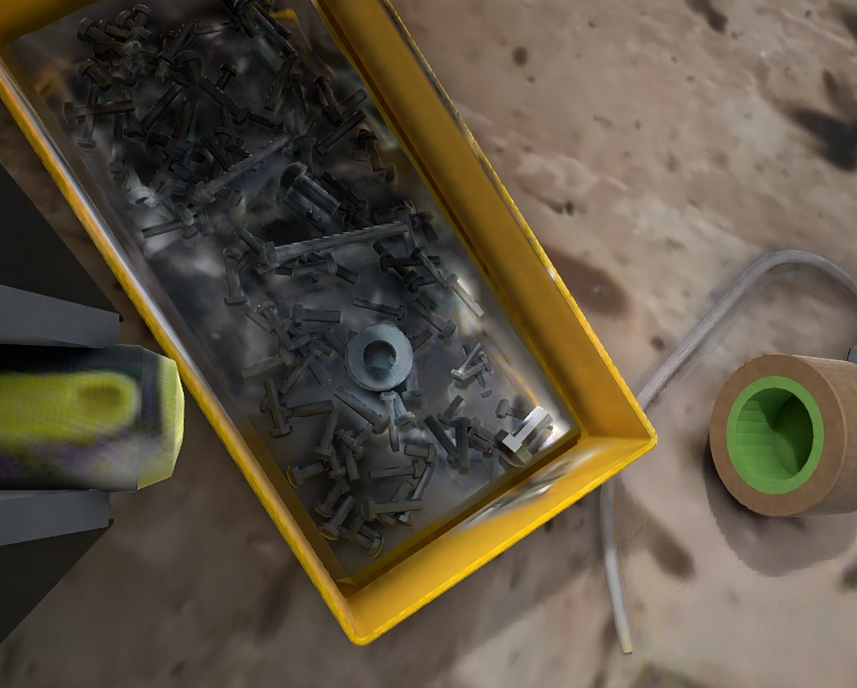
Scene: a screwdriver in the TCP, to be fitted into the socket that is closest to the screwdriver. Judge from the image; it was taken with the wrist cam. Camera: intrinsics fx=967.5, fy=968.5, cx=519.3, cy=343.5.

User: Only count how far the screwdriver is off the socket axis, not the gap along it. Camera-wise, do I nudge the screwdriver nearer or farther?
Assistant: farther
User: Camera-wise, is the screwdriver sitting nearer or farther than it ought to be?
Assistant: nearer
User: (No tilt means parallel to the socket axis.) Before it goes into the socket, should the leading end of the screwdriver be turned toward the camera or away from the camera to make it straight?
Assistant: away
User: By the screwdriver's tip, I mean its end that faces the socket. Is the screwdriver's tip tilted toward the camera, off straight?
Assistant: Yes.
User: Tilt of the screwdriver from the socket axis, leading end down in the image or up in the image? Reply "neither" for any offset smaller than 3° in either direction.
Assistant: neither
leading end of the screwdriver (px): [182, 418]
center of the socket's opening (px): [772, 434]
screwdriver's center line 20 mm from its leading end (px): [48, 417]
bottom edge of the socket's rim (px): [772, 482]
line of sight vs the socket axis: 36°
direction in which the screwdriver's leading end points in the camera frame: [0.93, 0.04, 0.37]
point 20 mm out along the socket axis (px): [726, 433]
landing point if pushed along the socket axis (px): [782, 435]
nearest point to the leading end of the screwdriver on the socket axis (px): [175, 417]
